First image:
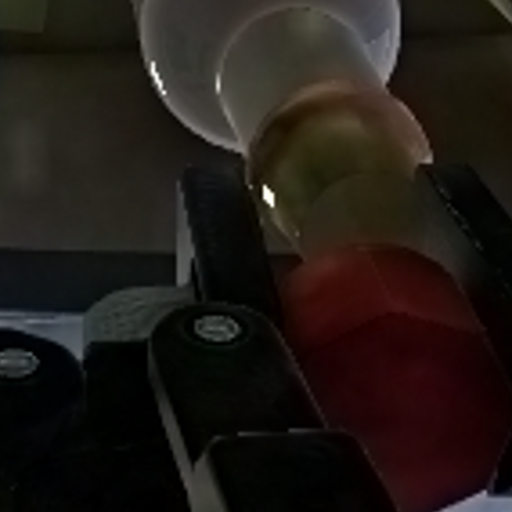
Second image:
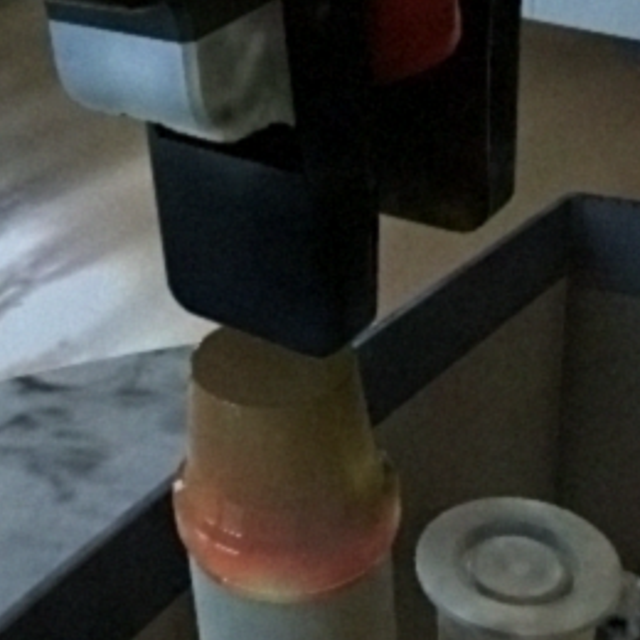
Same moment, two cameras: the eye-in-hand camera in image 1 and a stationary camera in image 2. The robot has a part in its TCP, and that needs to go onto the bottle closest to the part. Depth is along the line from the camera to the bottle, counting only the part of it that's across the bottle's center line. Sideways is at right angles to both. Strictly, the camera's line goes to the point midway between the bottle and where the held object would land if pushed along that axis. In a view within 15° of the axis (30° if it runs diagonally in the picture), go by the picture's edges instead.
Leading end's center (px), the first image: (363,344)
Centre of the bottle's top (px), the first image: (369,234)
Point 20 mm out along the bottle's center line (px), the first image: (407,312)
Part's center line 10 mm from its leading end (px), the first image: (385,396)
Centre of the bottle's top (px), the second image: (271,358)
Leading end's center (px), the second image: (332,42)
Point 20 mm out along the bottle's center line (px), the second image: (256,198)
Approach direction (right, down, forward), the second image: [0.17, 0.85, 0.49]
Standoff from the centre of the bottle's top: 34.4 mm
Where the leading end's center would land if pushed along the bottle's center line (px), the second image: (349,332)
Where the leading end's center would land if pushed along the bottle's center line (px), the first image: (306,203)
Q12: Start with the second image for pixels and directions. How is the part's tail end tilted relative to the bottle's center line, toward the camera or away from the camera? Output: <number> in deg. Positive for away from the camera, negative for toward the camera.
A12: -1
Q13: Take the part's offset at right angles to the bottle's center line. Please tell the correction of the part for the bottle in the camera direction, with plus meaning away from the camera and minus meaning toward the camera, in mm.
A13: -4.2 mm
